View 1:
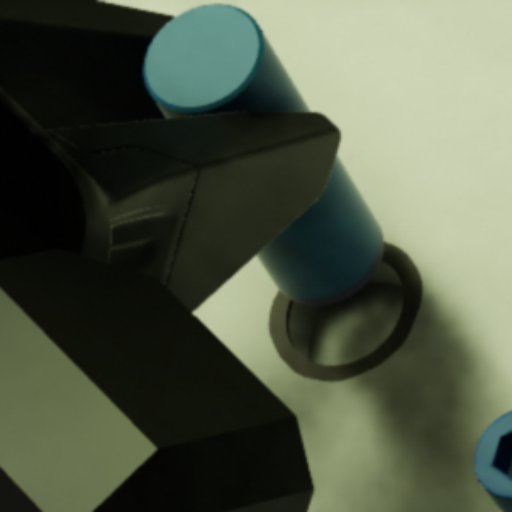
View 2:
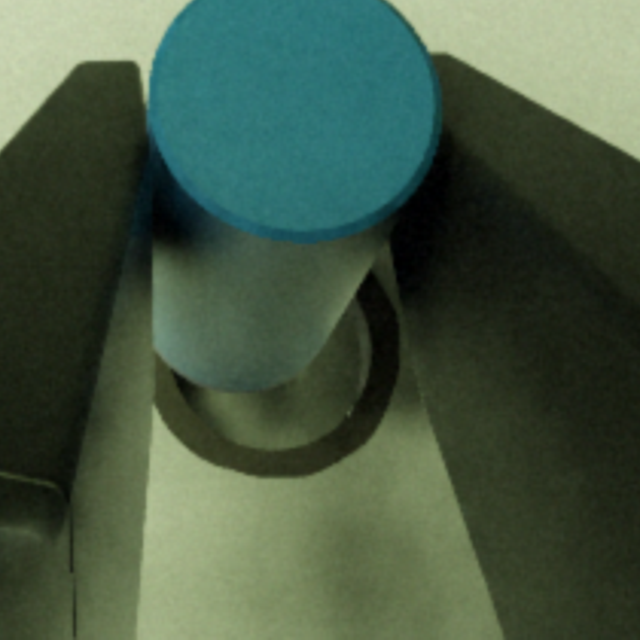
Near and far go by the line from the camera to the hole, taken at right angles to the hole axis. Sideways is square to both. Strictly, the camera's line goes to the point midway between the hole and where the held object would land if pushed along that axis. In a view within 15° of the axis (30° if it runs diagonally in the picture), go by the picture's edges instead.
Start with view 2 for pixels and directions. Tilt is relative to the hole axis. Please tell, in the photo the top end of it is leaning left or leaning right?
right
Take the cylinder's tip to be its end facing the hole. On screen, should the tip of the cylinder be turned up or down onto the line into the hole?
up
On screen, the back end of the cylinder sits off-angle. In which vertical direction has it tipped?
Up
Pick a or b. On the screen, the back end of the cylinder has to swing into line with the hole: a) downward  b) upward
a
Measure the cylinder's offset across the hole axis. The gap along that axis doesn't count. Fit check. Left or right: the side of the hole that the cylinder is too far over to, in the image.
Left
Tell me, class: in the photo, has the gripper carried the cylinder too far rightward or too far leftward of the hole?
It has carried it too far leftward.
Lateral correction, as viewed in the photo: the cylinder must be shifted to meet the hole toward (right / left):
Right
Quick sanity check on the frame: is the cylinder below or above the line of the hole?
Above
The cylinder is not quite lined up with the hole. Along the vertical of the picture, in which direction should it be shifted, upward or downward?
Downward
